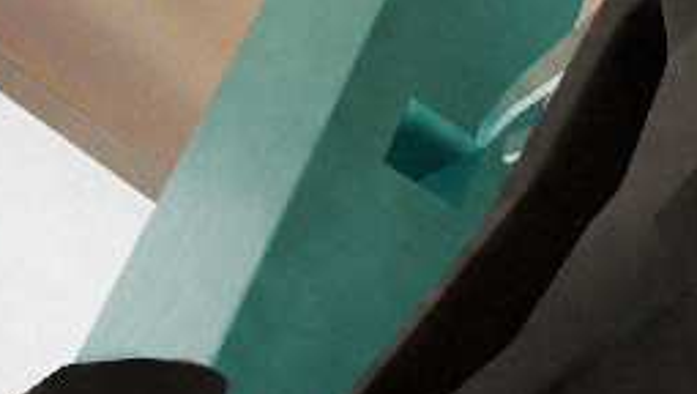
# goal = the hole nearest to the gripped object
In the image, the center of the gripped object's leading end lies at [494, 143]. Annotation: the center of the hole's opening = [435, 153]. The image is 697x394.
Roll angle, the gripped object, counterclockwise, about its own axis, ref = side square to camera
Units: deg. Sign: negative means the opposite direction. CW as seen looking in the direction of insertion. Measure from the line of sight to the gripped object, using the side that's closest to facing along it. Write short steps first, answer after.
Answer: Across its leading end, its midline runs from [476, 133] to [513, 153]
Square to the camera, that would run from [481, 125] to [508, 162]
So it's rolled about 32° counterclockwise
Answer: 32

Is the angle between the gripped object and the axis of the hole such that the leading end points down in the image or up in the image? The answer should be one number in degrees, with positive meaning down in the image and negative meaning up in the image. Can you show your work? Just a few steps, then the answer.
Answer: Leading end at [494, 143]
10 mm back along its center line: [548, 104]
If it were straight, that would be at [550, 114]
The difference has a component of 9.5 px up in the image
At about 9.98 px/mm, that's 9.5 / 9.98 = 1.0 mm
Its rear end leans asin(1.0 / 10) = 6° that way, so its leading end points down in the image
Answer: 6

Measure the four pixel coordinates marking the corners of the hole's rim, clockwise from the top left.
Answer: [411, 97], [485, 145], [459, 210], [382, 162]

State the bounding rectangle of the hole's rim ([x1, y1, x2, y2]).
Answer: [382, 97, 485, 210]

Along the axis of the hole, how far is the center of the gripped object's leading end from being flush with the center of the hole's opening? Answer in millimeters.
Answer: 10.1 mm

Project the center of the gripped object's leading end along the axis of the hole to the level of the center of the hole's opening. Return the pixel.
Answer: [442, 170]

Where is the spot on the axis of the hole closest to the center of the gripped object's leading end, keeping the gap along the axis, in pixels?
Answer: [487, 125]
